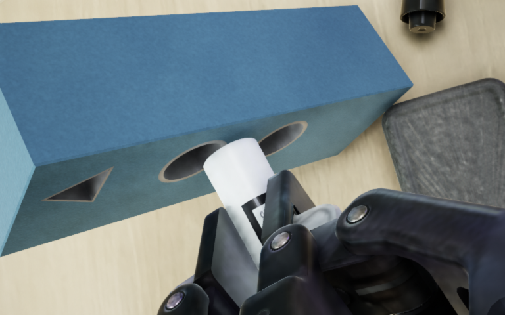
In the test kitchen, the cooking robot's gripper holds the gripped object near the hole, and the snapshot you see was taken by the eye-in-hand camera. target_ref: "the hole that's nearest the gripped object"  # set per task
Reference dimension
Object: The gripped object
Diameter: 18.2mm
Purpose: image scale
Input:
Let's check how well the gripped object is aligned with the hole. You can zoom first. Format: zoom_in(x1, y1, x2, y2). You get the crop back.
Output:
zoom_in(120, 60, 300, 240)
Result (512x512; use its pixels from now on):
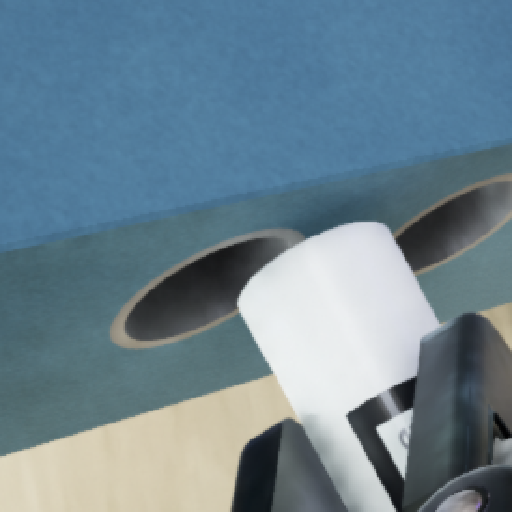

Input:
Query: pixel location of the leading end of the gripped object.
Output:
[312, 266]

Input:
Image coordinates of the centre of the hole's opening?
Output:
[209, 290]

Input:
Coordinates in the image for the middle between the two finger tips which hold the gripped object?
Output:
[414, 443]

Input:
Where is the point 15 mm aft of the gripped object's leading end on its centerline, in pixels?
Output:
[377, 385]

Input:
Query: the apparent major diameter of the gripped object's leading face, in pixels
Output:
169 px

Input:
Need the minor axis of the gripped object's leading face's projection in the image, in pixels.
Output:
54 px

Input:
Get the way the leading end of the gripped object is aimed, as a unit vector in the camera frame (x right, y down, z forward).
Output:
[-0.46, -0.84, 0.30]

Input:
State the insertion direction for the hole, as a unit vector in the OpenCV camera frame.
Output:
[-0.48, -0.83, 0.29]

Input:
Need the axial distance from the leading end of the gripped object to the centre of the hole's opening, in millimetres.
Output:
2.3 mm

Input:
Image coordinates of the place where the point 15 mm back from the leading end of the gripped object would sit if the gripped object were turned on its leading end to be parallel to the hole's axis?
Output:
[379, 384]

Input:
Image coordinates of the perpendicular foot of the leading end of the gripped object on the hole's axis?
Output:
[219, 308]

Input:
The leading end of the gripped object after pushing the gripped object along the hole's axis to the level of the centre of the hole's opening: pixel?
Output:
[302, 249]

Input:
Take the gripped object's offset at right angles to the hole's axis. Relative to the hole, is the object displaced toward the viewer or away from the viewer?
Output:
Away from the viewer

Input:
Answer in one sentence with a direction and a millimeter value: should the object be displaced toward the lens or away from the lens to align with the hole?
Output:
It should be displaced 2.6 mm toward the lens.

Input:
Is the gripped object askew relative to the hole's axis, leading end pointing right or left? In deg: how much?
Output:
right, 1°
